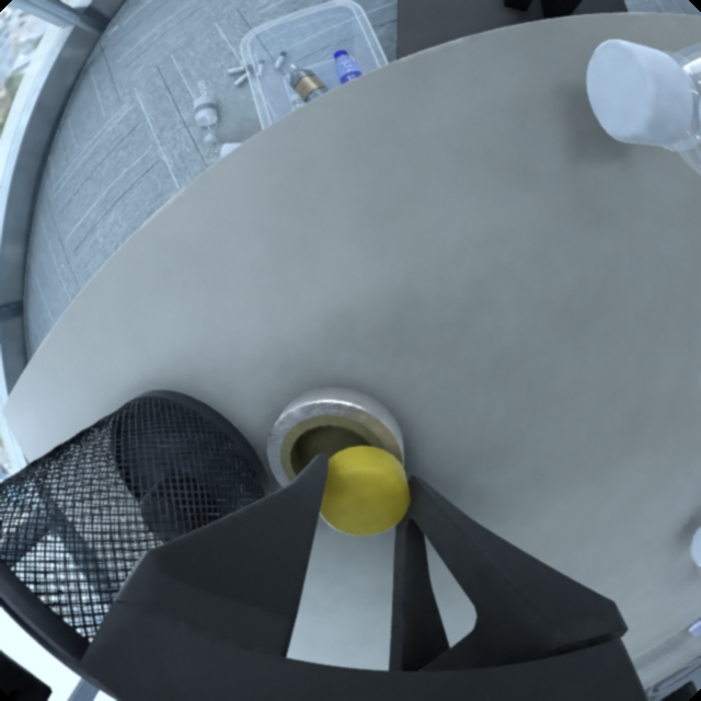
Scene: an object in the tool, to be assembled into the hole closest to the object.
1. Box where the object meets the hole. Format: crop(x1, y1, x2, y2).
crop(240, 330, 490, 580)
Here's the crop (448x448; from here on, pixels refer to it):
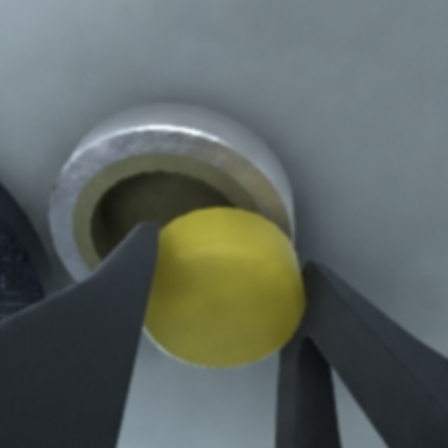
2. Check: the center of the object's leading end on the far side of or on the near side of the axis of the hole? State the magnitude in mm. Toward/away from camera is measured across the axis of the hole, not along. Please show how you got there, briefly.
Leading end at [220, 273], hole at [167, 239]
Gap along the axis ≈ 3.1 mm
Pushed straight in, it lands at [221, 263]
Its miss has a component of 13.4 px to the far side
Scale that way ≈ 4.11 px/mm
Offset = 13.4 / 4.11 = 3.3 mm
Answer: far side, 3.3 mm
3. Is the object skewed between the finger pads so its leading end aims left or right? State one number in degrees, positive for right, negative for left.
0
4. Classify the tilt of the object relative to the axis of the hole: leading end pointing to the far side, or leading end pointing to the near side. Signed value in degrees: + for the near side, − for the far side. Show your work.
If it were straight, the object would be seen about 39° from end-on
It's seen about 35° from end-on
Its tail end leans 39 - 35 = 4° to the near side, so its leading end points to the far side
Answer: -4
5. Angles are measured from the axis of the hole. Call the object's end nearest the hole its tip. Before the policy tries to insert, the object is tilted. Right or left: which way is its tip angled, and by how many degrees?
Left, 5 degrees
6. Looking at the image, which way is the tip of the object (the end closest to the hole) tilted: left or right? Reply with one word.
left
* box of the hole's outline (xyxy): [90, 170, 248, 299]
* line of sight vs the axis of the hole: 37°
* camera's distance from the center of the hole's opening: 11.5 cm
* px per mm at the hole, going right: 5.3
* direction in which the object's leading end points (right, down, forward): [0.02, -0.22, 0.98]
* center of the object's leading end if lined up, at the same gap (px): [164, 249]
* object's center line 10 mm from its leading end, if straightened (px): [215, 308]
